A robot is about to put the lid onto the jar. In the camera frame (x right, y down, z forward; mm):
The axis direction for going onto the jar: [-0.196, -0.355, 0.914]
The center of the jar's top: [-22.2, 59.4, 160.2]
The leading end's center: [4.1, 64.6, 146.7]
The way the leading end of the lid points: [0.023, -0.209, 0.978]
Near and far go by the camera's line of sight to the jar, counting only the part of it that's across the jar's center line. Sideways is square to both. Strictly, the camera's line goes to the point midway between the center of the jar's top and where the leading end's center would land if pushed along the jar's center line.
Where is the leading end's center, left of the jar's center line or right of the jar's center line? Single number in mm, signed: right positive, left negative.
+23
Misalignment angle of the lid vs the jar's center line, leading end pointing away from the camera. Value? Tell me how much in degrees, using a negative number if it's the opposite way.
+11
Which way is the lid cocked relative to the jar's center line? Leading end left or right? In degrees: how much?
Right, 11°
